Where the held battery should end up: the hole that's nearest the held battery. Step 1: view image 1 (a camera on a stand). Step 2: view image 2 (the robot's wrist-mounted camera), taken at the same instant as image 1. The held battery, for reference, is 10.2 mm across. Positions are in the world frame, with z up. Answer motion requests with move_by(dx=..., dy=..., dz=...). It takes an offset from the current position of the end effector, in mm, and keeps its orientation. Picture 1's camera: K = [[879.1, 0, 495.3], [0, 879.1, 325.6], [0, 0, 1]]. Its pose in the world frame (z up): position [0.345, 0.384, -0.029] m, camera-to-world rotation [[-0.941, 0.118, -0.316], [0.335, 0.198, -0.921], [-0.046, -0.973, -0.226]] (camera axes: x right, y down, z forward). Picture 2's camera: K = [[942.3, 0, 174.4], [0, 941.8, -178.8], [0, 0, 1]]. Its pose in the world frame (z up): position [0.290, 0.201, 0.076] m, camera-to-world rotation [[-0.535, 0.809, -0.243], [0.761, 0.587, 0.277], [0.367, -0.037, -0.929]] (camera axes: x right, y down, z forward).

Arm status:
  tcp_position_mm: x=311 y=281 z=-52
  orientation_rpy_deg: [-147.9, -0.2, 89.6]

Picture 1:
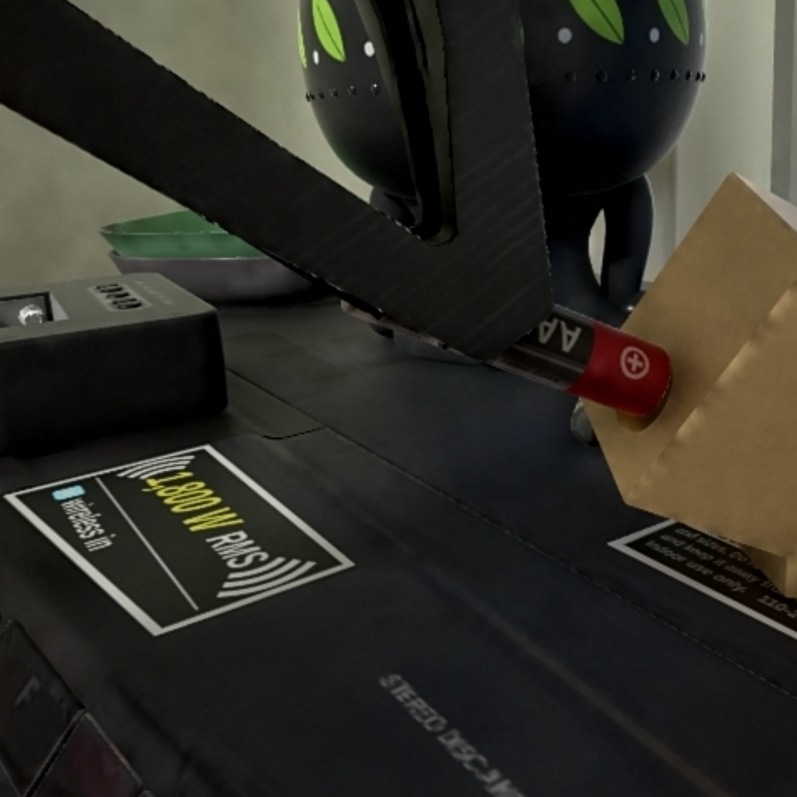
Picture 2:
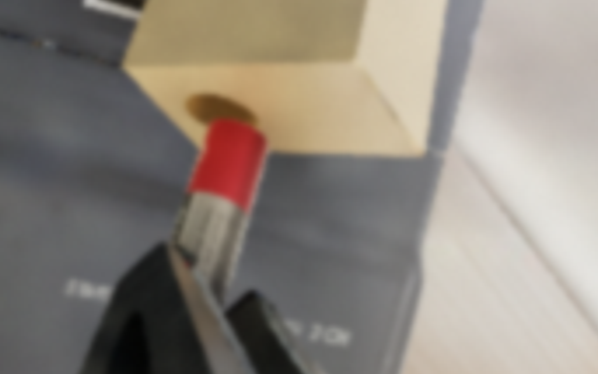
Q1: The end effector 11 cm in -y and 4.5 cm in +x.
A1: move_by(dx=45, dy=-110, dz=0)
